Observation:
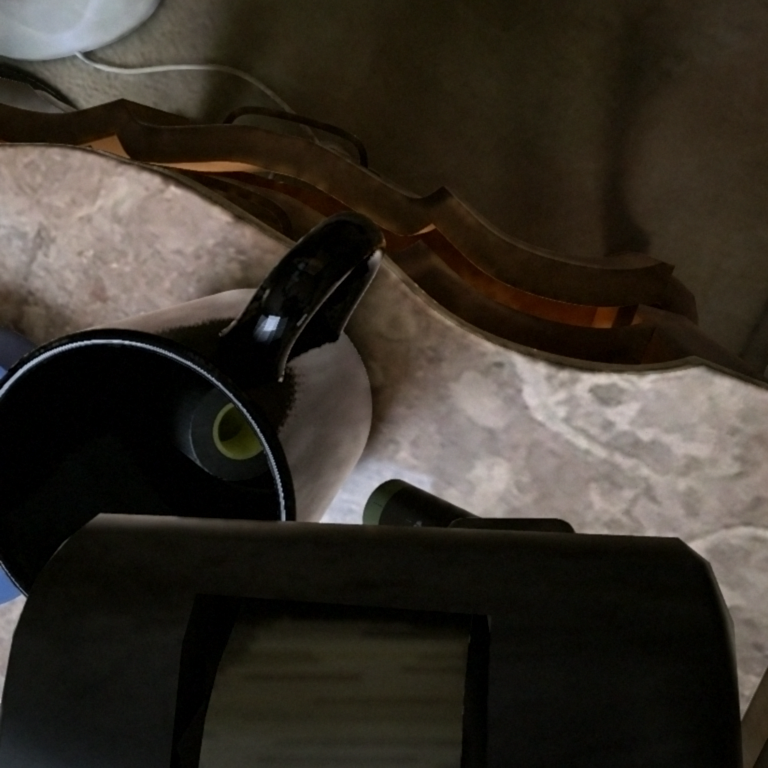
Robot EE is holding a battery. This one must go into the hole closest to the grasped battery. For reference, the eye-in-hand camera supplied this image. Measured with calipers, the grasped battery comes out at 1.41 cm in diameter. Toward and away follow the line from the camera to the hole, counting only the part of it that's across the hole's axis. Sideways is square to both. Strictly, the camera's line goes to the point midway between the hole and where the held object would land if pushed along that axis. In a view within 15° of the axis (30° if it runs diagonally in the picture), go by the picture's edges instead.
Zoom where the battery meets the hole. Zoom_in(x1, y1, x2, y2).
zoom_in(160, 360, 440, 640)
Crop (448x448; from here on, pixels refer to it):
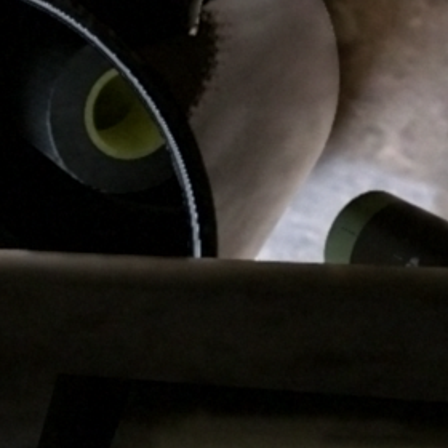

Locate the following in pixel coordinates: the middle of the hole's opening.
(132, 111)

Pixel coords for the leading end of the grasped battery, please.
(357, 236)

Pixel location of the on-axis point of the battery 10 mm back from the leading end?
(408, 263)

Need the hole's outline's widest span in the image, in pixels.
84

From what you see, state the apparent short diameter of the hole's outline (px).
76

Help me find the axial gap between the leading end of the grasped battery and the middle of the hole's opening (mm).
74.5

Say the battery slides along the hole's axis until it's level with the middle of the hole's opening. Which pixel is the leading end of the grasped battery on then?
(148, 119)

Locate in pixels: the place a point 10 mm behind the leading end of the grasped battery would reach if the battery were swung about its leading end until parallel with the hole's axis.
(398, 259)

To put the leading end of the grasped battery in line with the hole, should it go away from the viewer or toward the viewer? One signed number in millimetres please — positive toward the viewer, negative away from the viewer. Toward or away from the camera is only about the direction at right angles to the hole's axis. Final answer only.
3.6

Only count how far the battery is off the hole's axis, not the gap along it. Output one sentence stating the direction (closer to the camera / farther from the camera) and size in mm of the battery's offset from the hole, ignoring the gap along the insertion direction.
The battery is 3.6 mm farther from the camera.

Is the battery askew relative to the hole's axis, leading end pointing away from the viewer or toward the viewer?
toward
